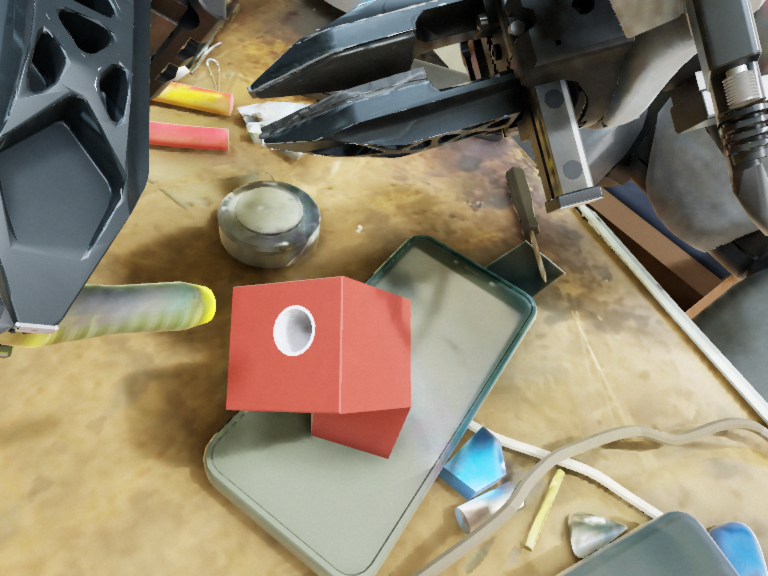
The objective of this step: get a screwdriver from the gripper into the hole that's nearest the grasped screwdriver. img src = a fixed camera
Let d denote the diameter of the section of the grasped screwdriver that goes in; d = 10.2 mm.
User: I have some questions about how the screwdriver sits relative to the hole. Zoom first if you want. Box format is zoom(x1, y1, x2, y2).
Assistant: zoom(0, 140, 390, 530)
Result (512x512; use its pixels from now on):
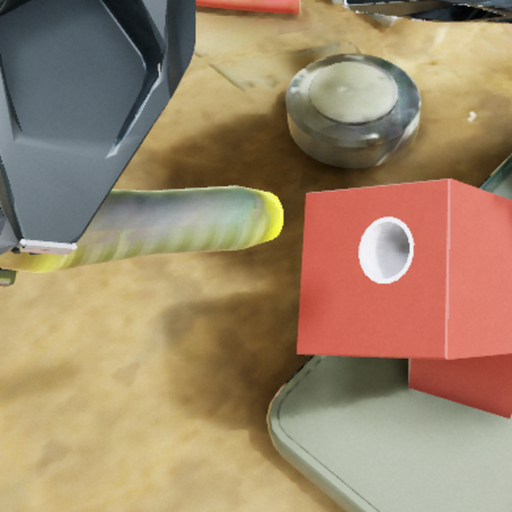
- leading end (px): (267,216)
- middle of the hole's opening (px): (385,250)
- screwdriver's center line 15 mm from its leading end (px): (183,221)
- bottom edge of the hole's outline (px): (380,278)
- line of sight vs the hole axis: 37°
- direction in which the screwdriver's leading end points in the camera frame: [0.56, -0.02, 0.83]
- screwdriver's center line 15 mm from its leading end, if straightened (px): (192,202)
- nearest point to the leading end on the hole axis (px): (272,232)
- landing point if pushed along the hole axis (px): (380,236)
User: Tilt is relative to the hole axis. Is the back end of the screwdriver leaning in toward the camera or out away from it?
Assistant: away
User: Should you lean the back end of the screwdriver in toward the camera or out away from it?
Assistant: toward
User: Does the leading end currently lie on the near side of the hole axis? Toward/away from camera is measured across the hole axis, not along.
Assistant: no
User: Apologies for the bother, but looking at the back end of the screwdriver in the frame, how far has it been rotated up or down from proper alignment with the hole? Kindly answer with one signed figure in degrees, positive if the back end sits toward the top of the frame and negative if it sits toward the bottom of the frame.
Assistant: -11°
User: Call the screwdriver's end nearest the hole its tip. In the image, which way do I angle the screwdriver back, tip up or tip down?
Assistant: Tip down
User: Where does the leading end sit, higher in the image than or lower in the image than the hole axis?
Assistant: higher
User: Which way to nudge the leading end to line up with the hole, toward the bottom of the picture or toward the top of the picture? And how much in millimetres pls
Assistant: 2.6 mm down
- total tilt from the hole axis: 13°
